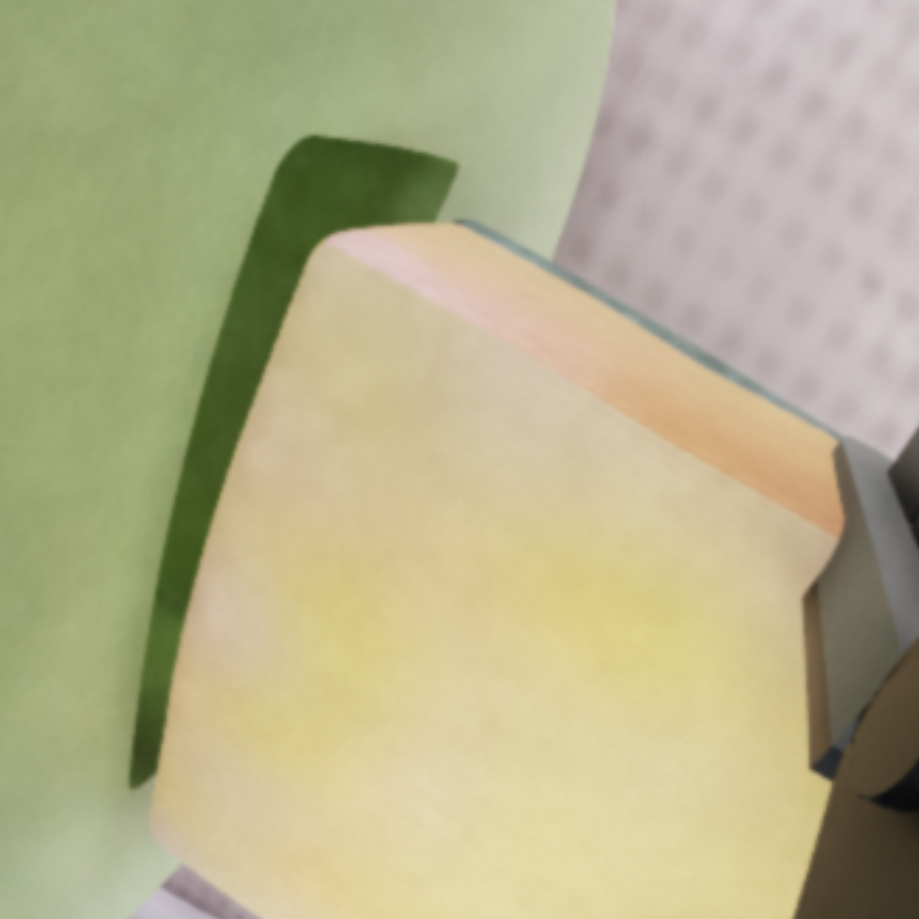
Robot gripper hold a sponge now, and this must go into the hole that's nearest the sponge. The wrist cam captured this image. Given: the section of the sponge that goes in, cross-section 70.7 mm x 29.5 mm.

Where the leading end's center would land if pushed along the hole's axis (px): [241, 533]
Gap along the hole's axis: 3.2 mm
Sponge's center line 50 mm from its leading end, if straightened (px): [717, 819]
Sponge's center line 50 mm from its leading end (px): [709, 818]
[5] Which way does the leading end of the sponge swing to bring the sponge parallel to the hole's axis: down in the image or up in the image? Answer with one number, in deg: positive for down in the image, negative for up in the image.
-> 0
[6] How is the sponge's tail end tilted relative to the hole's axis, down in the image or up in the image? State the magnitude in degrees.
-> 0°
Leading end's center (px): [265, 550]
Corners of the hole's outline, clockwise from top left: [289, 130], [463, 159], [267, 674], [125, 801]
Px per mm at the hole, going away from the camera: 4.0
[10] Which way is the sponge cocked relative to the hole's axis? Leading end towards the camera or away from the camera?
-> Towards
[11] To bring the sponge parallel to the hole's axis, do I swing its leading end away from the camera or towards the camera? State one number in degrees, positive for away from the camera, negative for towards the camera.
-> 3
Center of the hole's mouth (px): [263, 496]
